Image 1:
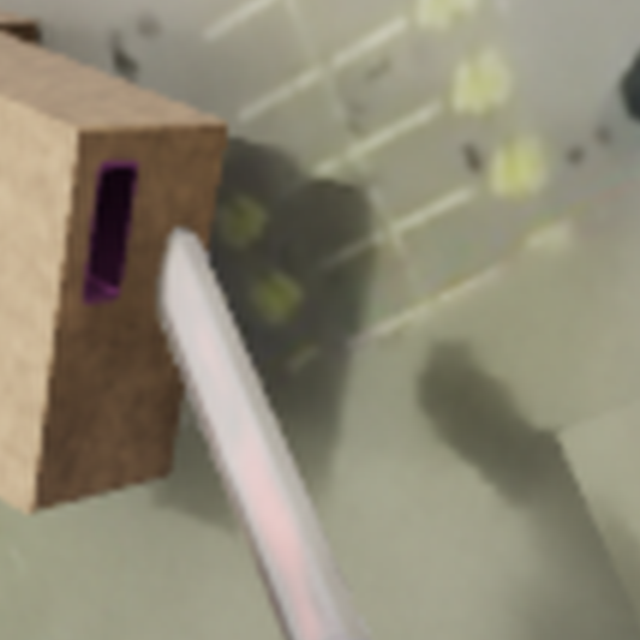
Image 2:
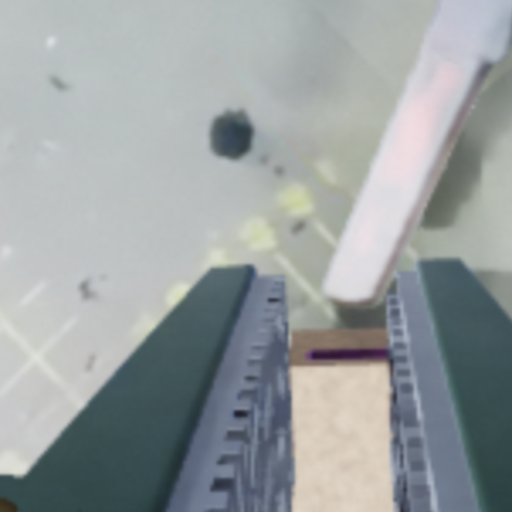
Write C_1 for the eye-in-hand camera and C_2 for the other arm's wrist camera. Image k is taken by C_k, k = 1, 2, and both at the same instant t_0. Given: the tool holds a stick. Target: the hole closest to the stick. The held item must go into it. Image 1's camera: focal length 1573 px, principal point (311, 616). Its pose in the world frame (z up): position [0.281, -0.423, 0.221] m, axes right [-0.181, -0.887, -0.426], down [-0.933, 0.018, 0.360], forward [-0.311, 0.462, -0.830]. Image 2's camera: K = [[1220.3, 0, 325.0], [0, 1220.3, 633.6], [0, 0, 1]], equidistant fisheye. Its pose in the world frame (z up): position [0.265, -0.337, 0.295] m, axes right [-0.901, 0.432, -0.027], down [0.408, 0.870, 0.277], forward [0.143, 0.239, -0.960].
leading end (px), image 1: (170, 258)
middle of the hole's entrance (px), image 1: (110, 232)
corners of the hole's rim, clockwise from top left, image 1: (100, 168), (136, 166), (118, 293), (84, 298)
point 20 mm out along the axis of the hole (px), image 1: (246, 296)
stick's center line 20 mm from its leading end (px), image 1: (224, 391)
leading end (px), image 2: (346, 305)
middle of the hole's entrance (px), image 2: (350, 354)
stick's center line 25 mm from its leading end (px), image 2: (394, 195)
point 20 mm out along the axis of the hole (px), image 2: (346, 245)
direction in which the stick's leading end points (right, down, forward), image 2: [-0.30, 0.53, 0.80]
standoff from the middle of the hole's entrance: 9.2 mm
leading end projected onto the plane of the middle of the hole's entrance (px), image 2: (348, 354)
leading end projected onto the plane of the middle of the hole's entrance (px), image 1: (110, 230)
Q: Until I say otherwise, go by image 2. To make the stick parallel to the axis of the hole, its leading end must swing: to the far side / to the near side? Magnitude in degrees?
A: 26° to the near side
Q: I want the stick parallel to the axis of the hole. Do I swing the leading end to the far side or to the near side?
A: near side
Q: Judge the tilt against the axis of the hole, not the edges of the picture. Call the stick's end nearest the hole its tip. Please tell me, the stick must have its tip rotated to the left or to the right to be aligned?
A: To the right.
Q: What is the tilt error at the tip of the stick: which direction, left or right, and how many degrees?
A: Left, 19°
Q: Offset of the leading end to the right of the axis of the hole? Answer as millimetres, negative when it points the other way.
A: -0.3
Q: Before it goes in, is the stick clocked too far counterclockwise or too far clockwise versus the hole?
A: counterclockwise
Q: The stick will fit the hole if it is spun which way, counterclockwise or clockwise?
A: clockwise
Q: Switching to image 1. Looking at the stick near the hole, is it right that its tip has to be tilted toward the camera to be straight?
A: Yes
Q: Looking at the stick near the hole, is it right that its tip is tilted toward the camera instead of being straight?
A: No
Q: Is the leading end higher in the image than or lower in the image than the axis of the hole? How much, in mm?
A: 0.2 mm higher
